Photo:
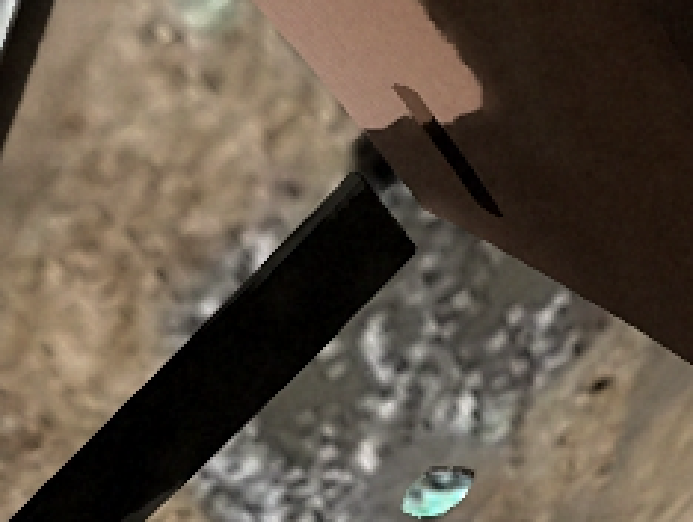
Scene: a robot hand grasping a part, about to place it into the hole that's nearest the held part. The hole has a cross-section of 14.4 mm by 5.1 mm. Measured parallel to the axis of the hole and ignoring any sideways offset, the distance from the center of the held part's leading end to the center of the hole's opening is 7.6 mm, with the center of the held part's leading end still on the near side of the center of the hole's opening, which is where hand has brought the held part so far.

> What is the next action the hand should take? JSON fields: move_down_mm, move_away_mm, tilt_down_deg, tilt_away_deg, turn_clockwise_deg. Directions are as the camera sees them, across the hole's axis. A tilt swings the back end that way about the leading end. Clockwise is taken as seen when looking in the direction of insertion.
{"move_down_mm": -0.1, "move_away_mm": 0.0, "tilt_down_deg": -3, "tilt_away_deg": 1, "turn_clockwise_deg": -16}
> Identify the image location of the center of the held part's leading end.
[388, 210]
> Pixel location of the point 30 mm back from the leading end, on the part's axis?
[141, 460]
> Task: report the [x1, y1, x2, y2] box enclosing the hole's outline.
[388, 82, 507, 220]
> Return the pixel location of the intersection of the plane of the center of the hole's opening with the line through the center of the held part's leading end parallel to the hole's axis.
[450, 152]
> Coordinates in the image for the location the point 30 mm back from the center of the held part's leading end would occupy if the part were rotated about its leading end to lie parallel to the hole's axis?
[128, 445]
